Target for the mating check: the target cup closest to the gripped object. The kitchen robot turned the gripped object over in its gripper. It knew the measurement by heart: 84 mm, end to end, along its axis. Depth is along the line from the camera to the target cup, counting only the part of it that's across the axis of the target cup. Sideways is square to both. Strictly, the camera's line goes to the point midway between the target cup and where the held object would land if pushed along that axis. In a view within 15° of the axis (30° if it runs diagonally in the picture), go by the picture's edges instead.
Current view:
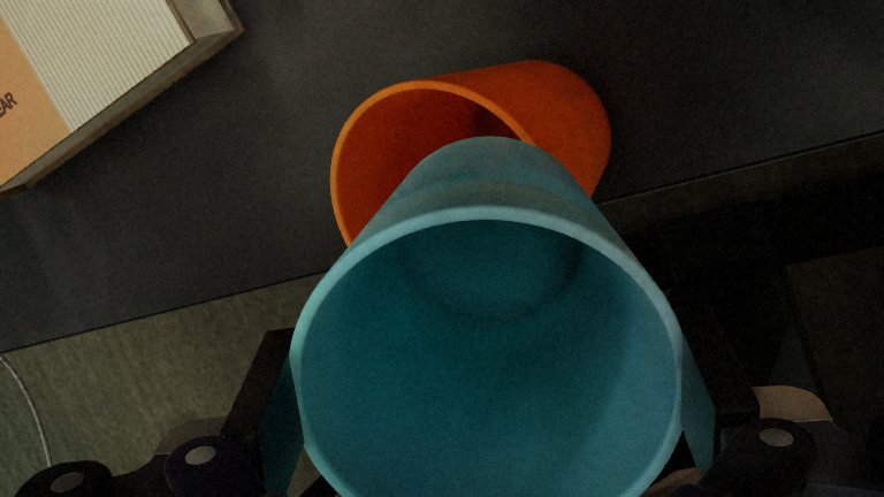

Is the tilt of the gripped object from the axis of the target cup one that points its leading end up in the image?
yes
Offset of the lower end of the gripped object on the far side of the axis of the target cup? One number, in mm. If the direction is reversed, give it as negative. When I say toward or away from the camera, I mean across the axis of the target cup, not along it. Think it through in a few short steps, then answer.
Leading end at (489, 231), target cup at (438, 209)
Gap along the axis ≈ 16.2 mm
Pushed straight in, it lands at (512, 211)
Its miss has a component of 57.1 px toward the camera
Scale that way ≈ 2.81 px/mm
Offset = 57.1 / 2.81 = 20.3 mm
Final answer: -20.3
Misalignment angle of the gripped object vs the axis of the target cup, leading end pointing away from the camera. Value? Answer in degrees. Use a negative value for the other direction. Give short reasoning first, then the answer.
Leading end at (489, 231)
50 mm back along its center line: (488, 314)
If it were straight, that would be at (400, 307)
The difference has a component of 52.4 px toward the camera
At about 3.39 px/mm, that's 52.4 / 3.39 = 15.5 mm
Its tail end leans asin(15.5 / 50) = 18° that way, so its leading end points away from the camera
Final answer: 18
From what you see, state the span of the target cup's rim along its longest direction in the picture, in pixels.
243 px
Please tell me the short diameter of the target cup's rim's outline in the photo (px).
199 px
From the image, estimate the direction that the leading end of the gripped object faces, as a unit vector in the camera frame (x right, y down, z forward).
[0.05, -0.40, 0.92]
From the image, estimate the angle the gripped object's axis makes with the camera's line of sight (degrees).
22°
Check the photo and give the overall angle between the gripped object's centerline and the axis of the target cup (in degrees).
24°
